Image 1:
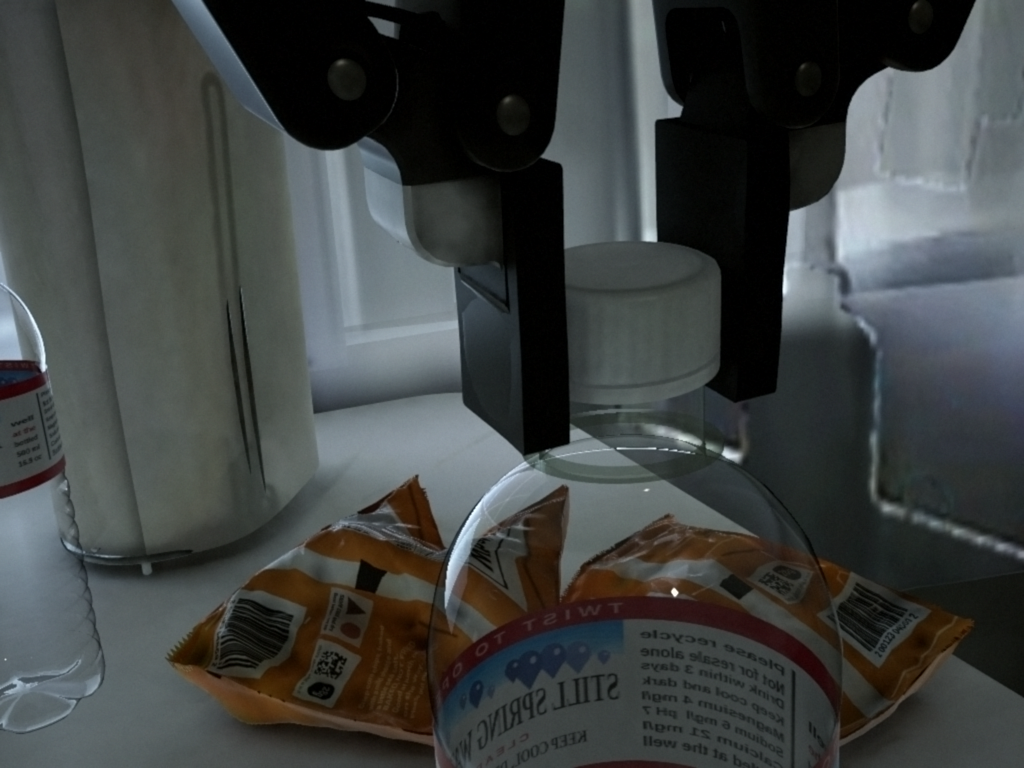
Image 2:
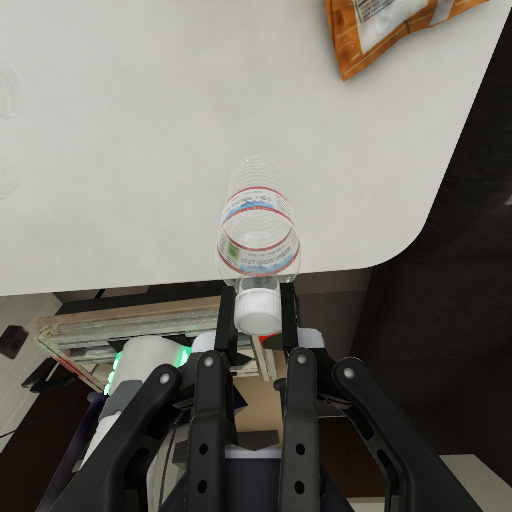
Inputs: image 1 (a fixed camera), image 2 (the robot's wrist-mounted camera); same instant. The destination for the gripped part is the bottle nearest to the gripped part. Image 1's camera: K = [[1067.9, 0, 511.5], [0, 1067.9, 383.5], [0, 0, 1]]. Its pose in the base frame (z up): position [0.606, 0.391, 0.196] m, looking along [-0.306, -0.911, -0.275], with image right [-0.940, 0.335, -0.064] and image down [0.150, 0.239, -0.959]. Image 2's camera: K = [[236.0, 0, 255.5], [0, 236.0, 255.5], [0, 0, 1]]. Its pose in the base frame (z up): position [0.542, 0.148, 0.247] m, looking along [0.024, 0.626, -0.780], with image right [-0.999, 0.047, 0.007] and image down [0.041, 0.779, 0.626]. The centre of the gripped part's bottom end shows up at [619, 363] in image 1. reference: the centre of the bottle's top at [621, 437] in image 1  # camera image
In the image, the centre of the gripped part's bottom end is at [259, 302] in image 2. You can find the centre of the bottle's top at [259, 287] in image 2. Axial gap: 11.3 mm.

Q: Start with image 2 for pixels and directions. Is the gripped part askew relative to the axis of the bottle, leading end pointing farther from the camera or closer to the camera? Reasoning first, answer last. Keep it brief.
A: Leading end at [259, 302]
10 mm back along its center line: [259, 317]
If it were straight, that would be at [259, 316]
The difference has a component of 1.4 px farther from the camera
At about 1.11 px/mm, that's 1.4 / 1.11 = 1.3 mm
Its back end leans asin(1.3 / 10) = 7° that way, so its leading end points closer to the camera
Answer: Closer
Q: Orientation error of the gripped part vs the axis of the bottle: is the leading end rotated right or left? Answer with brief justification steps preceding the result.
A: Leading end at [259, 302]
10 mm back along its center line: [259, 317]
If it were straight, that would be at [259, 316]
The difference has a component of 0.6 px left
At about 1.8 px/mm, that's 0.6 / 1.8 = 0.3 mm
Its back end leans asin(0.3 / 10) = 2° that way, so its leading end points right
Answer: Right
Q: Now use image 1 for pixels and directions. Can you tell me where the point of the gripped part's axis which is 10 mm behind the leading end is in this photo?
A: [618, 297]
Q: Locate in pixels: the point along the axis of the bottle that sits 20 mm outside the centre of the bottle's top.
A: [616, 303]
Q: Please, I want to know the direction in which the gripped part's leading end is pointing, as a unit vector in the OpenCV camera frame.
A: [0.05, 0.92, 0.40]
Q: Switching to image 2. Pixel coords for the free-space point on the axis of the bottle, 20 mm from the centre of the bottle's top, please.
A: [259, 313]
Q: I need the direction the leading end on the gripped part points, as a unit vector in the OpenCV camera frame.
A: [0.02, -0.72, 0.69]
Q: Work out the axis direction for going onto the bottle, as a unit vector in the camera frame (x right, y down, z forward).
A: [-0.01, -0.63, 0.78]
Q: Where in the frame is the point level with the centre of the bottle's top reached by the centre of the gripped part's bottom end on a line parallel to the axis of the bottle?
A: [259, 288]
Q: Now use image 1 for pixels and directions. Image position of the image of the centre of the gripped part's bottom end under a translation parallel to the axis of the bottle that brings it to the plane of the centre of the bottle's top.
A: [622, 438]
